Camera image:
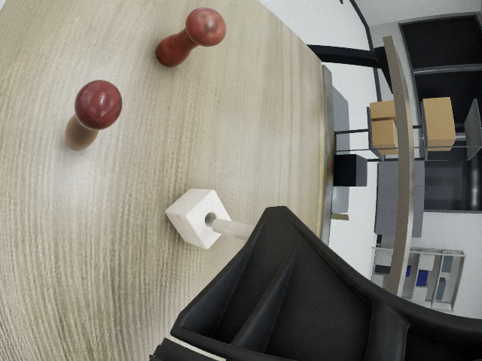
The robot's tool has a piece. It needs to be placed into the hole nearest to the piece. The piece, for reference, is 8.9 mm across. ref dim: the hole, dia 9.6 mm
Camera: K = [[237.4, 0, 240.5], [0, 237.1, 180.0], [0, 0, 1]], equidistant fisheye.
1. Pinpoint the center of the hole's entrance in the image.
[211, 219]
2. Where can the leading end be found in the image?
[216, 225]
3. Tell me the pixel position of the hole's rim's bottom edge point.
[209, 227]
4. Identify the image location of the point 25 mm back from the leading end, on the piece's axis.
[246, 232]
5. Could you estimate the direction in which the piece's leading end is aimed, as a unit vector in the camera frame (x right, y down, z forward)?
[-0.71, -0.02, 0.70]
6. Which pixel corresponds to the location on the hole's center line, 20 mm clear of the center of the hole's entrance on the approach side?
[232, 224]
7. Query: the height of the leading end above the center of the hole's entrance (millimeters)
10.6 mm
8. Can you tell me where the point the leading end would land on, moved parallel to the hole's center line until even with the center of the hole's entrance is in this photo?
[206, 223]
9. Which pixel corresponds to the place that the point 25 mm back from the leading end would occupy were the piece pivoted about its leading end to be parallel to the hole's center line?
[246, 231]
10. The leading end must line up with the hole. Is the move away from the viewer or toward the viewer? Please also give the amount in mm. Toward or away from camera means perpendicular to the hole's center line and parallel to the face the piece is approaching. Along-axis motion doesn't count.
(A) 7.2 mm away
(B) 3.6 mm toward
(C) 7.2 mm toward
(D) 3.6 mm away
D
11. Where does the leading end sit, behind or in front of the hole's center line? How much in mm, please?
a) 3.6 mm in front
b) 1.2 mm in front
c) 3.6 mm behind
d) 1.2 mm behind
a
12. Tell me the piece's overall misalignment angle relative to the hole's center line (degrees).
1°
